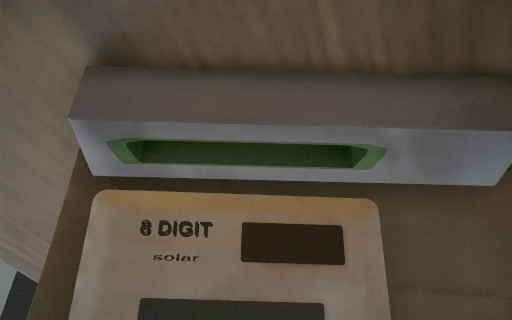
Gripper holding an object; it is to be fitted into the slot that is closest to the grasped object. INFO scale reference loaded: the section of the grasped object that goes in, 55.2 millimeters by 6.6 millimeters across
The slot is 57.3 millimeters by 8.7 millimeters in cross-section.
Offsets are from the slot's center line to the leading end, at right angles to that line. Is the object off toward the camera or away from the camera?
toward the camera

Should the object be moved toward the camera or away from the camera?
away from the camera

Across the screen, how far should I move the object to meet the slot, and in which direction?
1.8 mm to the right

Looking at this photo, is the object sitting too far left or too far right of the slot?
It's sitting too far left.

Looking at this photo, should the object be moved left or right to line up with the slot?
It should be moved right.

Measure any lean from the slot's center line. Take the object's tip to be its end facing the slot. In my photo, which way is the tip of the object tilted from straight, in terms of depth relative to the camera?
Toward the camera
